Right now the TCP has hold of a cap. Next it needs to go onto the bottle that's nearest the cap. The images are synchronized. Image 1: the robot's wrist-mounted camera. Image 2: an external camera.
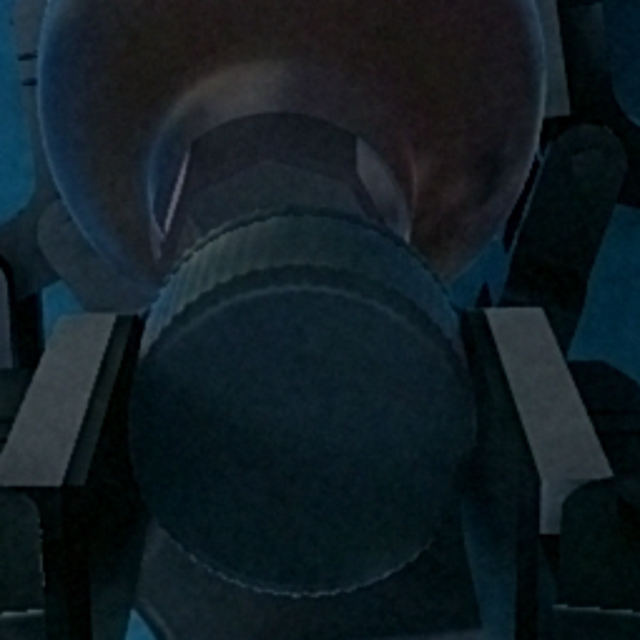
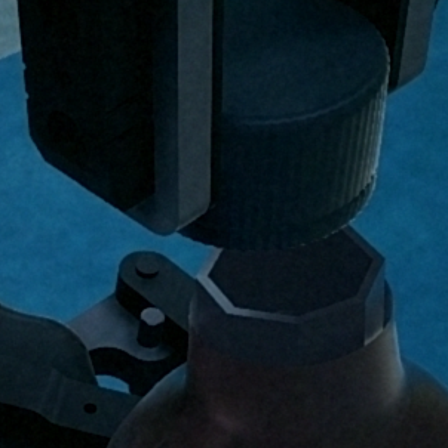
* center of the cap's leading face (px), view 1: [303, 357]
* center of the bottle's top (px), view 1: [278, 258]
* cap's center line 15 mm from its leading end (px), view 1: [301, 421]
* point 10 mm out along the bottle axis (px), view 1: [276, 304]
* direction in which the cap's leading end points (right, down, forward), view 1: [0.02, -0.22, 0.97]
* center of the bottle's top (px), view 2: [289, 268]
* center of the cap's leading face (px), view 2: [254, 176]
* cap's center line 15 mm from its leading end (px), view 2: [261, 78]
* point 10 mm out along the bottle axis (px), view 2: [287, 205]
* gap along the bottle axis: 15 mm
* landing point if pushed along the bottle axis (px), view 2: [257, 268]
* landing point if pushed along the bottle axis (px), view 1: [305, 287]
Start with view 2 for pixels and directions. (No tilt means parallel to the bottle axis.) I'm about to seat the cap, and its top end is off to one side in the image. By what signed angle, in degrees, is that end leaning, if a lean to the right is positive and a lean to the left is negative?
5°
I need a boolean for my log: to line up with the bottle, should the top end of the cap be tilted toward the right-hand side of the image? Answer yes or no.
no
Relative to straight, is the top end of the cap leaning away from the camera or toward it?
It leans 6 degrees toward the camera.
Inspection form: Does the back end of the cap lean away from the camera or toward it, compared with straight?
The back end leans 6° toward the camera.
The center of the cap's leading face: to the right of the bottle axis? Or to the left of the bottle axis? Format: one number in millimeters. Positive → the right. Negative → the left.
-4
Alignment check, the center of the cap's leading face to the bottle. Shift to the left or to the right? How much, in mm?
right, 4 mm
